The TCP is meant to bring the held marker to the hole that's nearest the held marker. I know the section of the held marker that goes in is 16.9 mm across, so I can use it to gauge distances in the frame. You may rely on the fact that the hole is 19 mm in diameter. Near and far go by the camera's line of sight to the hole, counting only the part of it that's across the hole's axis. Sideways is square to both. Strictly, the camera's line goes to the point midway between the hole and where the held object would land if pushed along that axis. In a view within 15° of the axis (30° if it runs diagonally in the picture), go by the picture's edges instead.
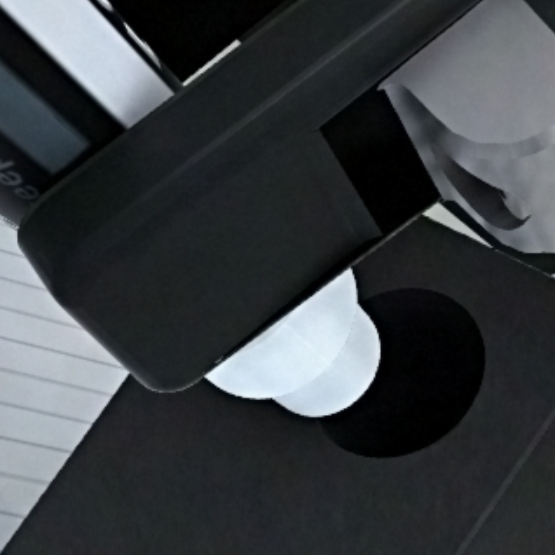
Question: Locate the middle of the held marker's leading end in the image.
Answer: [322, 357]

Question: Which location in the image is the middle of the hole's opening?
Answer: [395, 371]

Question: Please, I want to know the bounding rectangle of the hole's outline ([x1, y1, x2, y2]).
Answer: [307, 288, 485, 457]

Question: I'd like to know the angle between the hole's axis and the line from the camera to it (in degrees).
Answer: 33°

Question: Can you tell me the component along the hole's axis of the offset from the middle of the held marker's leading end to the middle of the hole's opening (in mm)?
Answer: 9.8 mm

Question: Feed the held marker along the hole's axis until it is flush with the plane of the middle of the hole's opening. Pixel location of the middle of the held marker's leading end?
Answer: [357, 400]

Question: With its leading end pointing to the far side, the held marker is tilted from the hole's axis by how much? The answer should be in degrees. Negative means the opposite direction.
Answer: 5

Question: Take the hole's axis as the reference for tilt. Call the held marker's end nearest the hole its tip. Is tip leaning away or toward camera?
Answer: away

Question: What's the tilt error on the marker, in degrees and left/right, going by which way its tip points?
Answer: 4° right

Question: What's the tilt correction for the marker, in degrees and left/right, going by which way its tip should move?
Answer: 4° left

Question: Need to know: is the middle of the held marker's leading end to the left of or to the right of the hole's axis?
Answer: Left

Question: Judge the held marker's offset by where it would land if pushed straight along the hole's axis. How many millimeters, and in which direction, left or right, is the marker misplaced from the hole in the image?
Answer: 4.8 mm, left
